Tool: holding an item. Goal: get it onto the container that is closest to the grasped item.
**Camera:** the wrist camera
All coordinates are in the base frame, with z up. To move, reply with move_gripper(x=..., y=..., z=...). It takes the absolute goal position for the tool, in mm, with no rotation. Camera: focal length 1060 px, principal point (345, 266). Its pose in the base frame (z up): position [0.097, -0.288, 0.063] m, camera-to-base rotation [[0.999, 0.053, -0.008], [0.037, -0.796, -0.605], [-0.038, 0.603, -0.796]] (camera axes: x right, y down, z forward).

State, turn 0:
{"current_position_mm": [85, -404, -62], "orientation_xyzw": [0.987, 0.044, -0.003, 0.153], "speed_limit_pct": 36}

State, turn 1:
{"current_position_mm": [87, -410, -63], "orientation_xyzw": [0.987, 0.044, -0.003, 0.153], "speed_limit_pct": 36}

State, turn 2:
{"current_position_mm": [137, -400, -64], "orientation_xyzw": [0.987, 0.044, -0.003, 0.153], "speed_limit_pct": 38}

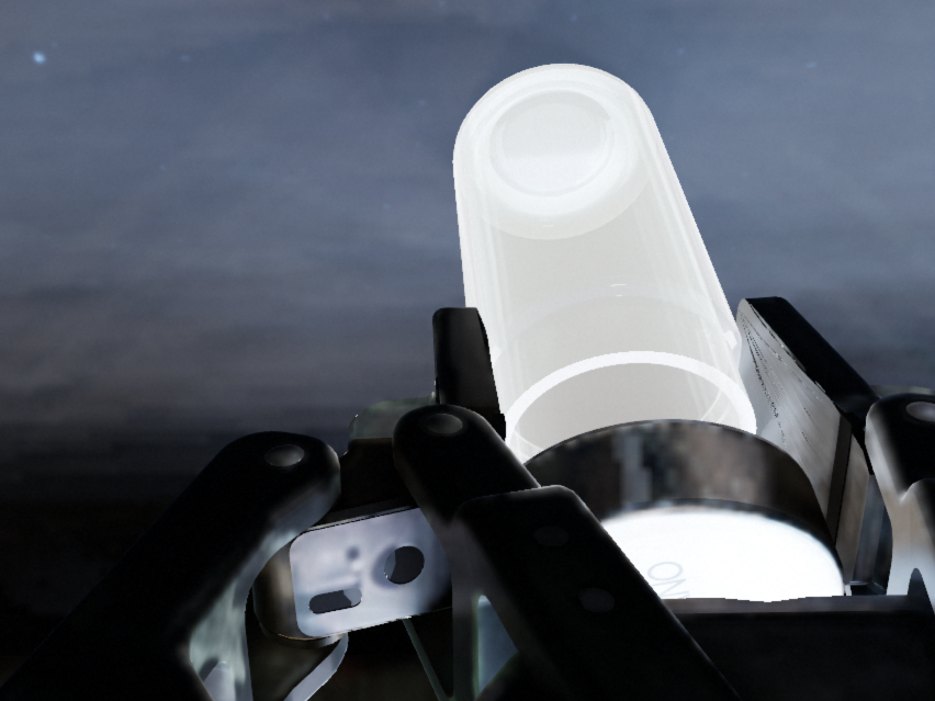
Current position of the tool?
[137, -400, -64]
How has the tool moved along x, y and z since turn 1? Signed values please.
[50, 10, -1]
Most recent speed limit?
38%
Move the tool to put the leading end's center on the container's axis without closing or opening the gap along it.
move_gripper(x=138, y=-402, z=-64)
